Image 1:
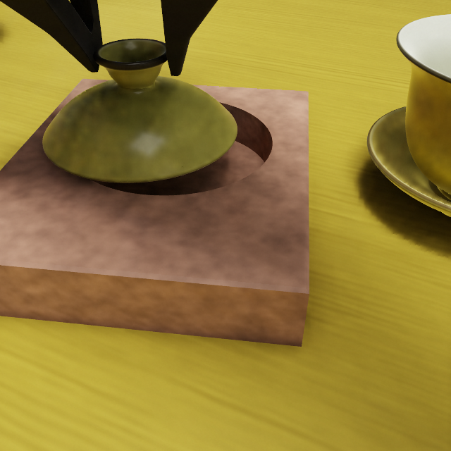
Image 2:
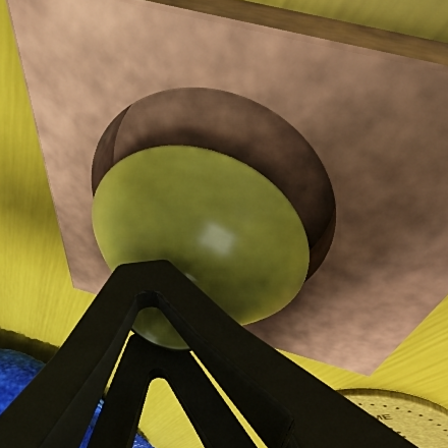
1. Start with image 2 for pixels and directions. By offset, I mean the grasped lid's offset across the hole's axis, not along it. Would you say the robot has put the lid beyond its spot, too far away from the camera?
Yes
